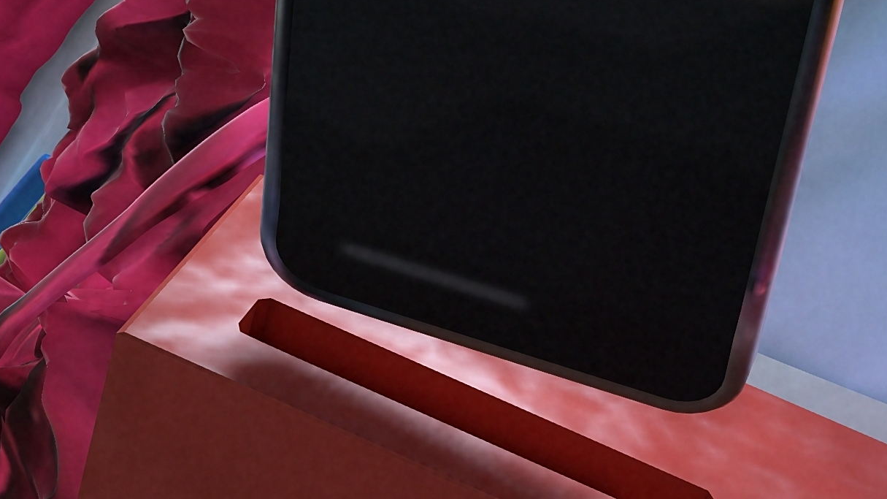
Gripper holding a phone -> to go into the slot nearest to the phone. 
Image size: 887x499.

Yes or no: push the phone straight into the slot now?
No. Tilt the phone's rear end 7.6° to the right and 5.5° away from the viewer, pivoting on its leading end. Then guide it straight in.
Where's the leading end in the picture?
(497, 341)
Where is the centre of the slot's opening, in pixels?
(474, 411)
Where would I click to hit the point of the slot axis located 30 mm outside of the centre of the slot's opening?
(527, 261)
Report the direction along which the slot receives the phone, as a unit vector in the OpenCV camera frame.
[-0.26, 0.80, 0.54]
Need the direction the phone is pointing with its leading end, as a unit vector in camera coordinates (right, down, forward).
[-0.11, 0.79, 0.61]
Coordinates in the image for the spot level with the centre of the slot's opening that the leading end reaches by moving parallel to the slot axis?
(473, 411)
